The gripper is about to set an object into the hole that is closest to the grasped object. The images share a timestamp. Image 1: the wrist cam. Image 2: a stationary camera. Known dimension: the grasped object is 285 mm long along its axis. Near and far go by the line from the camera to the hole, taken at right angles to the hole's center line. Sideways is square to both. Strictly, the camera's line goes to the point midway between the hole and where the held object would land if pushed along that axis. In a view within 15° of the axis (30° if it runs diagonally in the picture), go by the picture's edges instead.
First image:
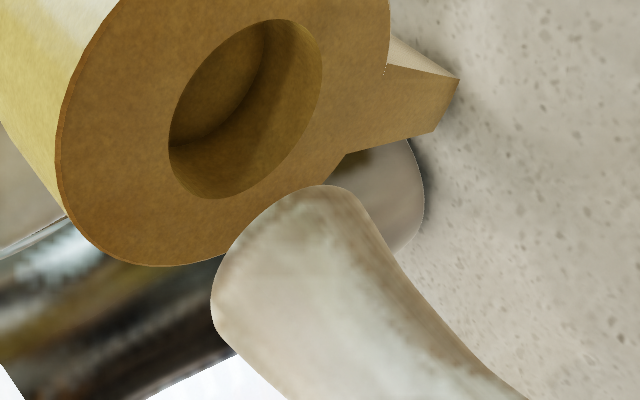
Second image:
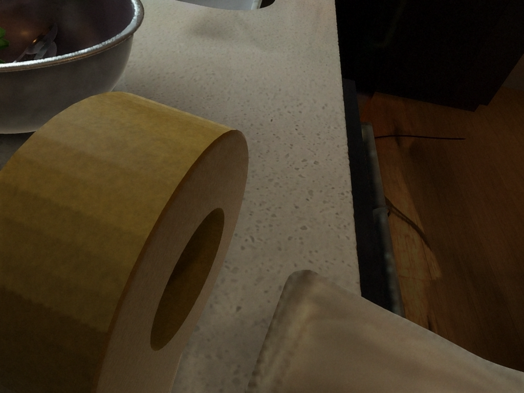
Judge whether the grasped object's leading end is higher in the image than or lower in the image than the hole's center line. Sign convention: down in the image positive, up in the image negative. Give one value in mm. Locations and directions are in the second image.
10.2
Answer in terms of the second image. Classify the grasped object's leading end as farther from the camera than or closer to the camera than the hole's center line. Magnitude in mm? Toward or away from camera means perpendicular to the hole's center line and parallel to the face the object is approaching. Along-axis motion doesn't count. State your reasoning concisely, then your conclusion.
The second image: leading end at [261, 344], hole at [193, 275]
The first image: leading end at [276, 255], hole at [250, 116]
Let g be the gap along the axis, d the offset away from the second image's camera, and s the offset downward in the second image
s ≈ 10.2 mm
In the second image it looks 22.8 mm out along the axis: 0.98 g + 0.22 d - 0.01 s = 22.8
In the first image it looks 20.4 mm across the axis (down is positive): -0.99 d + 0.14 s = 20.4
Solving: g = 27.7 mm, d = -19.2 mm
Final answer: 19.2 mm closer
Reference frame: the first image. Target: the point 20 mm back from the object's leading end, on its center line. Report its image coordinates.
[331, 312]
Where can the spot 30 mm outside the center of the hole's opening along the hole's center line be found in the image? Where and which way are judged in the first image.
[328, 185]
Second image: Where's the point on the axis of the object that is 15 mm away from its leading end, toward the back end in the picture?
[317, 368]
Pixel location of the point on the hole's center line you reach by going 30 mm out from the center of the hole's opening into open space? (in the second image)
[280, 310]
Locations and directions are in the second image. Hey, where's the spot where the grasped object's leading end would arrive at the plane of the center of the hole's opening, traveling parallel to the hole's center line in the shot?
[163, 303]
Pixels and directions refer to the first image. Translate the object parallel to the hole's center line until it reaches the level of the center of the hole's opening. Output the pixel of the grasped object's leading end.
[211, 187]
